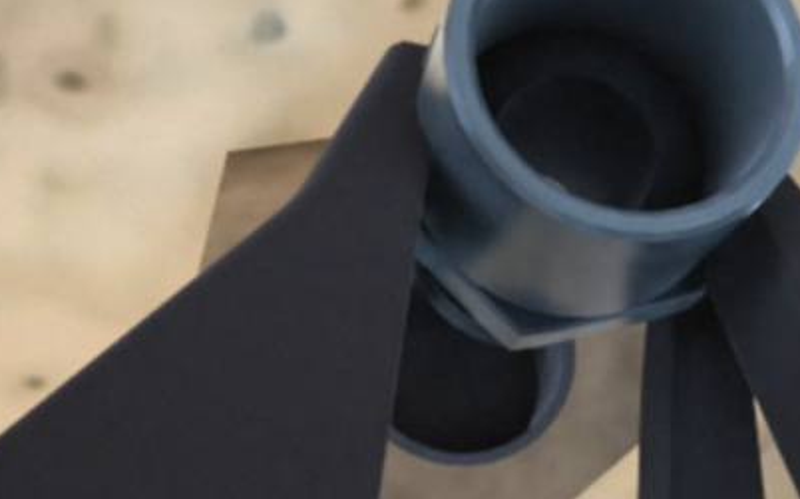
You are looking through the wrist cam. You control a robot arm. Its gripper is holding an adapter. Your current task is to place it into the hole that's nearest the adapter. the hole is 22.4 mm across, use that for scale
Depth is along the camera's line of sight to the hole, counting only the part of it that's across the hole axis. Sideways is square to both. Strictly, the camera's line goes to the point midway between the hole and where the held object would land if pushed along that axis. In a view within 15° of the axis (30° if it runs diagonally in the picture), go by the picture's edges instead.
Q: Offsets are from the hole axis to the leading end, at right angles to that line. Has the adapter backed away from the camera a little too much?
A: Yes

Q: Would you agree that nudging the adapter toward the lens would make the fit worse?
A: No
